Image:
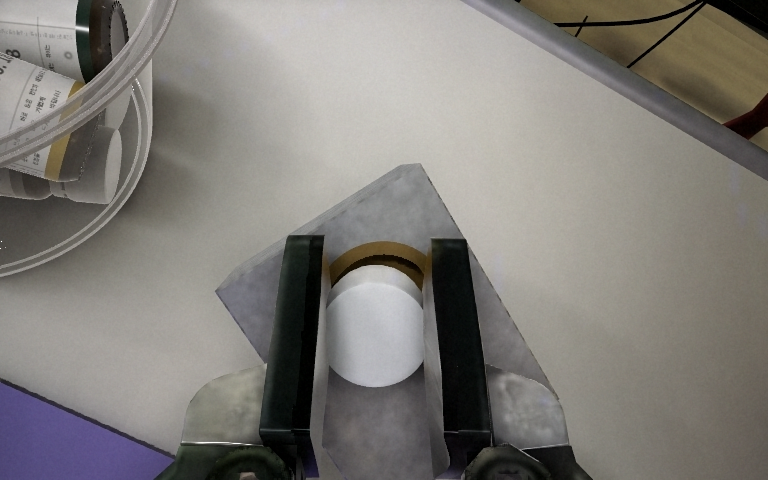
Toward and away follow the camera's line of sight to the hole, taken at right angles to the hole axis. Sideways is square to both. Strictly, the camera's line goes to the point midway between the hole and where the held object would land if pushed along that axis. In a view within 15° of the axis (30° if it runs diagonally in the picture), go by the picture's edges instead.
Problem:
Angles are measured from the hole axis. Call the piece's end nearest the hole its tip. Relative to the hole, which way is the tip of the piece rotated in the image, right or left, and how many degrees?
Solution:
Right, 9 degrees
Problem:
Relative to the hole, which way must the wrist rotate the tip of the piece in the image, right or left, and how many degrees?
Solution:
Left, 9 degrees
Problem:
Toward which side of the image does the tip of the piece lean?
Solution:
Right
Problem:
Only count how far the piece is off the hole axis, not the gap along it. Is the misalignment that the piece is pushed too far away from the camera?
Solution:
No
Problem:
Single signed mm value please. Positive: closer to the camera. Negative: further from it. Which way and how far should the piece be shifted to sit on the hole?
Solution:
-1.1
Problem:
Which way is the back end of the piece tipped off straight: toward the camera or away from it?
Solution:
The back end is tipped away from the camera.
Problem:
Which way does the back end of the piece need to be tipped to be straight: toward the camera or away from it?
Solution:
The back end needs to be tipped toward the camera.
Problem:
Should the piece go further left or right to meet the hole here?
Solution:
right
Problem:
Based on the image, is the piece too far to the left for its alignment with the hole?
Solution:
Yes
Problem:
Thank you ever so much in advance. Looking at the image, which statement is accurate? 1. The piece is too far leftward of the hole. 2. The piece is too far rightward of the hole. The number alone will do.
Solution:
1
